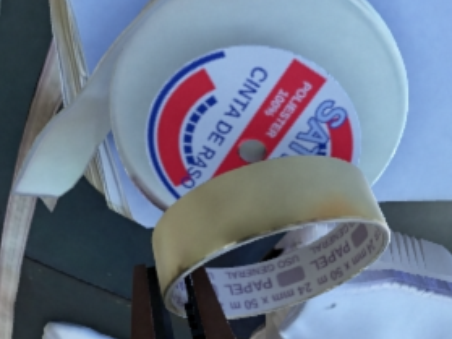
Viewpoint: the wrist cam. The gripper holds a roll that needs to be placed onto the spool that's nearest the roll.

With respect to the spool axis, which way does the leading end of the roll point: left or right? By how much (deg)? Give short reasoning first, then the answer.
Leading end at (262, 223)
20 mm back along its center line: (278, 273)
If it were straight, that would be at (262, 264)
The difference has a component of 17.6 px right
At about 3.0 px/mm, that's 17.6 / 3.0 = 5.9 mm
Its tail end leans asin(5.9 / 20) = 17° that way, so its leading end points left
Final answer: left, 17 deg
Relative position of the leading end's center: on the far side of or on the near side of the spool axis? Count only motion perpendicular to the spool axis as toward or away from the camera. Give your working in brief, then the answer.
Leading end at (262, 223), spool at (252, 151)
Gap along the axis ≈ 18.0 mm
Pushed straight on, it lands at (263, 192)
Its miss has a component of 40.6 px to the far side
Scale that way ≈ 2.17 px/mm
Offset = 40.6 / 2.17 = 18.7 mm
Final answer: far side
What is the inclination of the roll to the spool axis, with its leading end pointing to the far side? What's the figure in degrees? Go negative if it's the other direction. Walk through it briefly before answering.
If it were straight, the roll would be seen about 42° from end-on
It's seen about 64° from end-on
Its tail end leans 64 - 42 = 22° to the far side, so its leading end points to the near side
Final answer: -22
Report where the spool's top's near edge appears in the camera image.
(255, 44)
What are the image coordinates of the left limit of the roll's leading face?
(153, 248)
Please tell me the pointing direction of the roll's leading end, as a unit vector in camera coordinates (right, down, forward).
[-0.27, -0.82, 0.51]
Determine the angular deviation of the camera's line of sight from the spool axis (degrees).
33 deg
